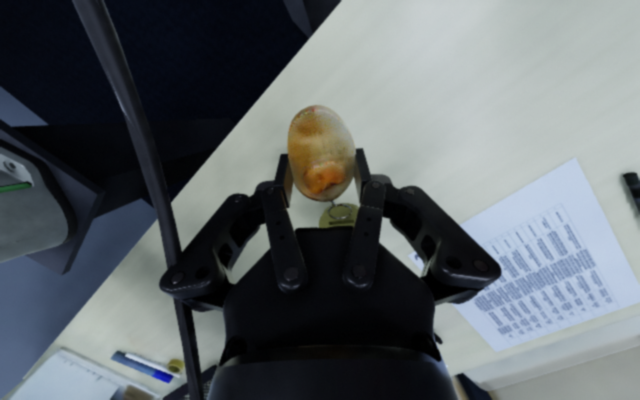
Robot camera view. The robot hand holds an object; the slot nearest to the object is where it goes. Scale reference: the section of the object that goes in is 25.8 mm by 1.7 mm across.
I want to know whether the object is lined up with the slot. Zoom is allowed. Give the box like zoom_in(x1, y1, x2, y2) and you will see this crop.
zoom_in(300, 150, 400, 250)
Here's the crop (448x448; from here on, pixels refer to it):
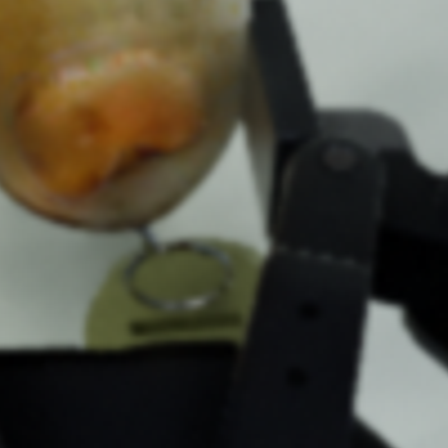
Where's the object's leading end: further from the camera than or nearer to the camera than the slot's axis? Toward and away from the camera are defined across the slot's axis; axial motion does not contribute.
further
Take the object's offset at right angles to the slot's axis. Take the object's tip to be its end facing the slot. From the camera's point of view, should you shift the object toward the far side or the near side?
The near side
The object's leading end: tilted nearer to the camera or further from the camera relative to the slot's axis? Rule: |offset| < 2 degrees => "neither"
neither
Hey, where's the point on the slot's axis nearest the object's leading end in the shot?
(183, 316)
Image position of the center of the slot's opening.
(184, 324)
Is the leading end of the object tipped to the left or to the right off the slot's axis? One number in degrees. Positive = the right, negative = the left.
-1
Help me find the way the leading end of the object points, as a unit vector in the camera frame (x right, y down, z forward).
[0.15, 0.62, 0.77]
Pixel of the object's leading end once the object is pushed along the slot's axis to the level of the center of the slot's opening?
(184, 316)
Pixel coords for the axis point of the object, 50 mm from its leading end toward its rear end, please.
(164, 172)
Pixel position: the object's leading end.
(182, 307)
